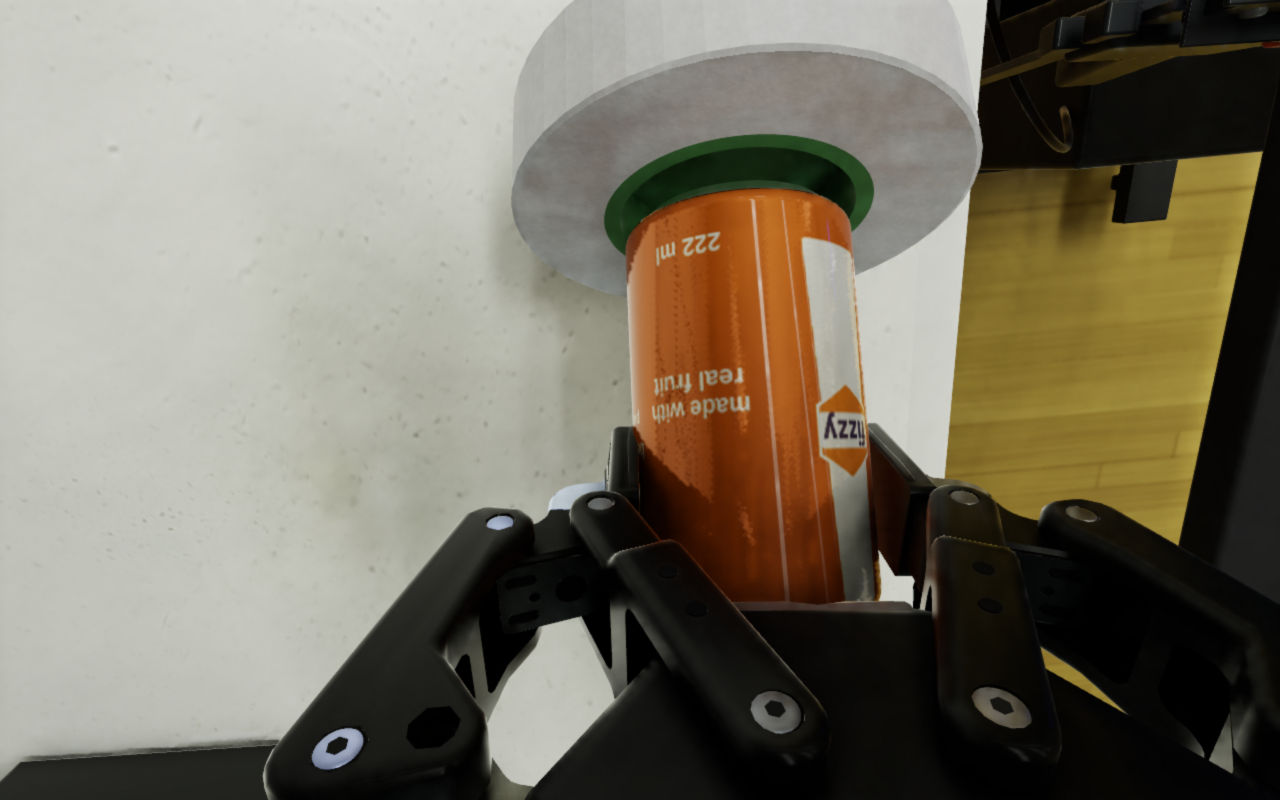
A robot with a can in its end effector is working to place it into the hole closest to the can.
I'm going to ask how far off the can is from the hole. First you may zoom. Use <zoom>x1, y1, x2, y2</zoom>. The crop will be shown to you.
<zoom>220, 0, 1010, 790</zoom>
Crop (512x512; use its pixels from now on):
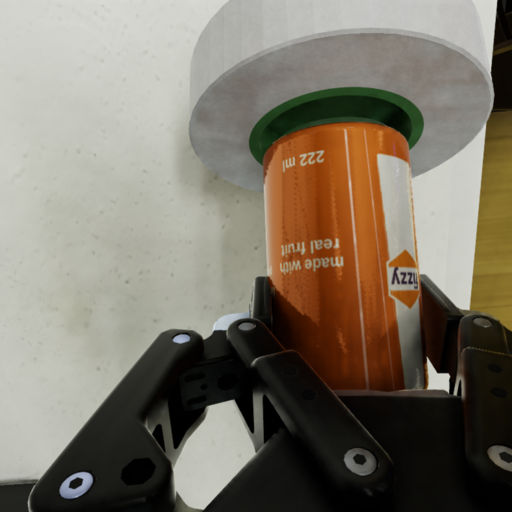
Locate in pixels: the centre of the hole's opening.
(333, 142)
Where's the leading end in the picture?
(332, 142)
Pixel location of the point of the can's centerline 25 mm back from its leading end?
(336, 202)
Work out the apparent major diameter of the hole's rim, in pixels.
154
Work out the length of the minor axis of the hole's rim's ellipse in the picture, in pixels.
78
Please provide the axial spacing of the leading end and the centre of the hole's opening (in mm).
3.5
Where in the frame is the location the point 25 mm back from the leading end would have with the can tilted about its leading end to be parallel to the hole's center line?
(337, 200)
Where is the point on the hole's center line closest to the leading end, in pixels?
(334, 150)
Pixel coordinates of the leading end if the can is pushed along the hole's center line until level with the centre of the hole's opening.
(332, 135)
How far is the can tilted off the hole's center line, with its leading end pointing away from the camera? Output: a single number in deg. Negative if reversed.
-8
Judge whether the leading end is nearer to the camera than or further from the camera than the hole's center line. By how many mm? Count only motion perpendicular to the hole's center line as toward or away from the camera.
6.4 mm nearer
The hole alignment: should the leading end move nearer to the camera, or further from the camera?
Further
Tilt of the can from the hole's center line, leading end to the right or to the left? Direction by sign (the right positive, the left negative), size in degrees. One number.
1
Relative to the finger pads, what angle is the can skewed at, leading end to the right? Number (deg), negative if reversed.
-2
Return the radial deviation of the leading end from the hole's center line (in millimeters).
6.4
